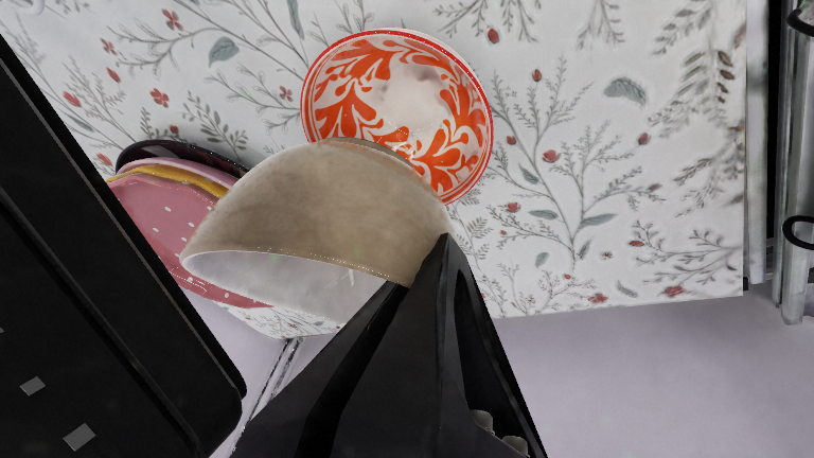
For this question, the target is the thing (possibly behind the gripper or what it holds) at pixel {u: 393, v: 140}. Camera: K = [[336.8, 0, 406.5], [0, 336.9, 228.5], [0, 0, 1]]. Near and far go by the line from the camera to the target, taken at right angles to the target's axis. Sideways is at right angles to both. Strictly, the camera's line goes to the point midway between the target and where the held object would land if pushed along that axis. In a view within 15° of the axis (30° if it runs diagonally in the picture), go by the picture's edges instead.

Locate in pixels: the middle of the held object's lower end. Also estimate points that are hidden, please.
(362, 175)
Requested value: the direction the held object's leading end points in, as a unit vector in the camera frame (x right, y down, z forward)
[0.16, -0.90, 0.41]
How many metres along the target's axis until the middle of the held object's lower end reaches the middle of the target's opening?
0.036 m
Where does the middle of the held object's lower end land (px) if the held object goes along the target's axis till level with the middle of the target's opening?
(382, 138)
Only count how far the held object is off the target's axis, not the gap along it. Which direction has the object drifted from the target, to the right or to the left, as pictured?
It has drifted to the left.
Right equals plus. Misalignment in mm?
-6 mm
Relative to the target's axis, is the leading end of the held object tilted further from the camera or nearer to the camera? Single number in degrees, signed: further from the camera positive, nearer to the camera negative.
-15
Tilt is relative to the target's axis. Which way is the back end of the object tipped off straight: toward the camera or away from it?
The back end is tipped away from the camera.
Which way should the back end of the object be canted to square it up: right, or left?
It should be canted left.
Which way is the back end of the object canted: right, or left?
It's canted right.
